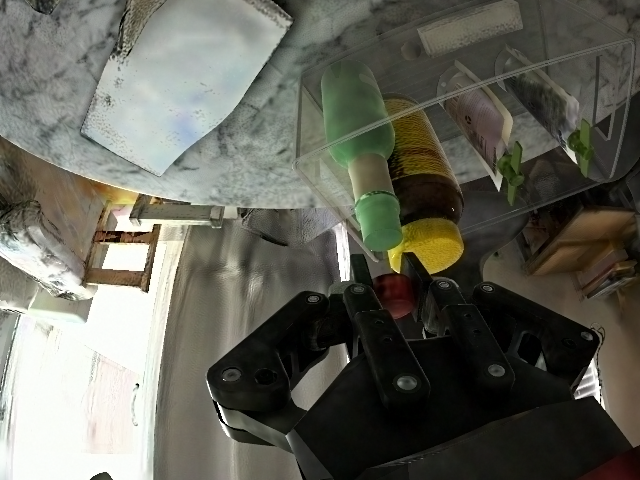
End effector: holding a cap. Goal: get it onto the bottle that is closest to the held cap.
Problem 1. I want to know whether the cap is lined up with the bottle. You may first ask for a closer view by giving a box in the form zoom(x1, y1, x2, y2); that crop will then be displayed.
zoom(320, 220, 450, 350)
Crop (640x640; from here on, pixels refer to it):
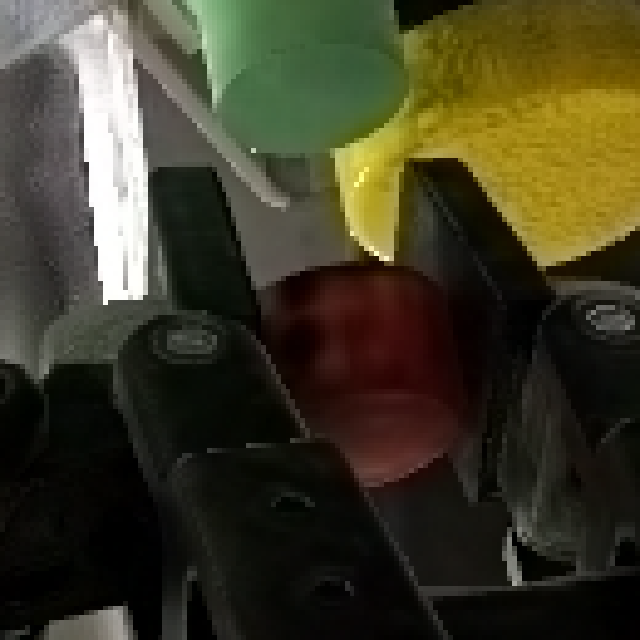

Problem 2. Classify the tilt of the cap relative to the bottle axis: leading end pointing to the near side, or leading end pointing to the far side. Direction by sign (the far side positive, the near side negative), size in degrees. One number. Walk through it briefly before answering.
If it were straight, the cap would be seen about 65° from end-on
It's seen about 60° from end-on
Its tail end leans 65 - 60 = 5° to the near side, so its leading end points to the far side
Final answer: 5

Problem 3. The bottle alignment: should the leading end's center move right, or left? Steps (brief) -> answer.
Leading end at (330, 326), bottle at (313, 102)
Gap along the axis ≈ 26.6 mm
Pushed straight on, it lands at (293, 107)
Its miss has a component of 21.0 px left
Scale that way ≈ 9.15 px/mm
Offset = 21.0 / 9.15 = 2.3 mm
Final answer: right

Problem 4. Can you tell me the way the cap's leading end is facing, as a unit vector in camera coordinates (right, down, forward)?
[-0.04, -0.76, 0.64]

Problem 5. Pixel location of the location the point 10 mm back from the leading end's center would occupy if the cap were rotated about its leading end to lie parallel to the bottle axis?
(345, 417)
